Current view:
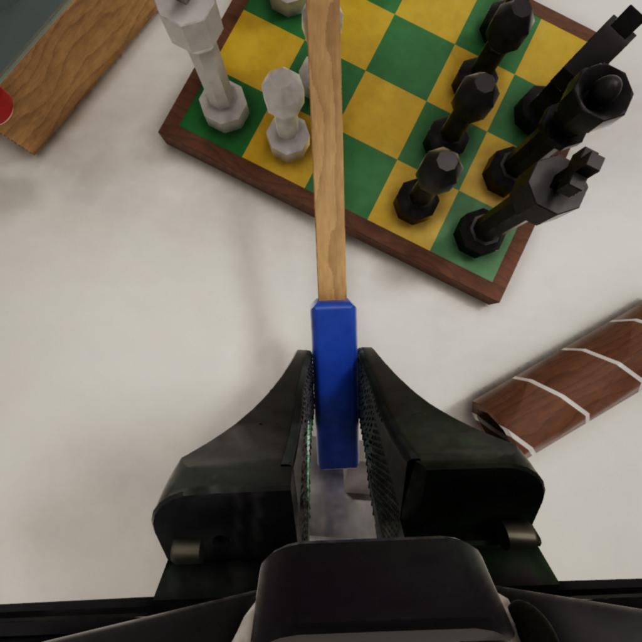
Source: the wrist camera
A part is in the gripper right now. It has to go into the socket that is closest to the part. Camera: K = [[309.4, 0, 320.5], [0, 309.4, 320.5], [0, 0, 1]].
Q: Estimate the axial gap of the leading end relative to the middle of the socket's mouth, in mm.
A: 3.3
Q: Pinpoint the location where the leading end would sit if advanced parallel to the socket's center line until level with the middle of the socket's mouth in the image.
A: (336, 465)
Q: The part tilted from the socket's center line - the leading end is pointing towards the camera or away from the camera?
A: Towards
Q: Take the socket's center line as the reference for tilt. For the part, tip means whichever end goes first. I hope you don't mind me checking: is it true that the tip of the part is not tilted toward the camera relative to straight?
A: No
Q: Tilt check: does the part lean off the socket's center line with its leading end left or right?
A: Right
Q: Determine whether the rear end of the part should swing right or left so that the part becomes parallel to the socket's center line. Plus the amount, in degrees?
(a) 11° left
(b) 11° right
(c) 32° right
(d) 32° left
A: b
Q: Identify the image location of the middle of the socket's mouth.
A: (365, 479)
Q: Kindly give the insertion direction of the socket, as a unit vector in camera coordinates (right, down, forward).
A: [-0.10, 0.90, 0.42]
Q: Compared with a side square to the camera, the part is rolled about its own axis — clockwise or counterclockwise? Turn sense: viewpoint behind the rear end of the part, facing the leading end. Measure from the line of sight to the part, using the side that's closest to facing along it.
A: Counterclockwise
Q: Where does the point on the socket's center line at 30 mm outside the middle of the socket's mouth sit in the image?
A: (379, 420)
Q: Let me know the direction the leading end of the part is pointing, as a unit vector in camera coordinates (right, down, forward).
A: [0.04, 0.98, 0.21]
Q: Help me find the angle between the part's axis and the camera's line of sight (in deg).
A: 54
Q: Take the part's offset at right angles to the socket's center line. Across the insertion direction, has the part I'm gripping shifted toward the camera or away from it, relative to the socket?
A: It has shifted away from the camera.
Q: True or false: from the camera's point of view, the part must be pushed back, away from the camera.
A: False
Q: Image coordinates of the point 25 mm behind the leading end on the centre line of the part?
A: (335, 402)
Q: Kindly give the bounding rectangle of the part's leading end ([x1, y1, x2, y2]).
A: [319, 448, 357, 472]
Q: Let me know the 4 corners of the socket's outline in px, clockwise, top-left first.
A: (342, 459), (383, 463), (391, 502), (344, 498)
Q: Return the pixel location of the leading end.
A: (337, 459)
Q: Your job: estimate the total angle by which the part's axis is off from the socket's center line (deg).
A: 15
